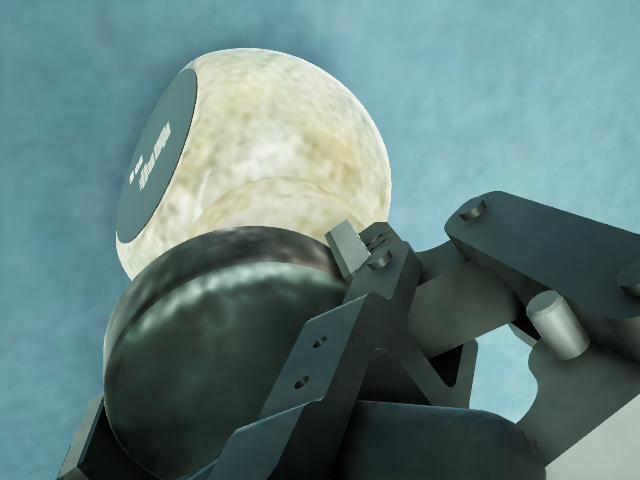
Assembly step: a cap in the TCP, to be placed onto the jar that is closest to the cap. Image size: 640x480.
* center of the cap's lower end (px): [243, 346]
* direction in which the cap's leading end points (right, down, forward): [-0.25, -0.45, 0.86]
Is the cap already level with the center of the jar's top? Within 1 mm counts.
no
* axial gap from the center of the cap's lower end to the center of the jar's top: 21.6 mm
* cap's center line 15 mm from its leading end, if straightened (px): [254, 387]
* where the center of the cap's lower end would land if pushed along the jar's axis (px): [229, 295]
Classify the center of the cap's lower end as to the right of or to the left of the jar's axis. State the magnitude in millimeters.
left, 14.7 mm
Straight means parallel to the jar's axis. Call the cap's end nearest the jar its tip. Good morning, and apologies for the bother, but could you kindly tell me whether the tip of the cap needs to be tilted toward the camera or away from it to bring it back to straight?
Toward
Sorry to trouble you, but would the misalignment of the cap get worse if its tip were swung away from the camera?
Yes
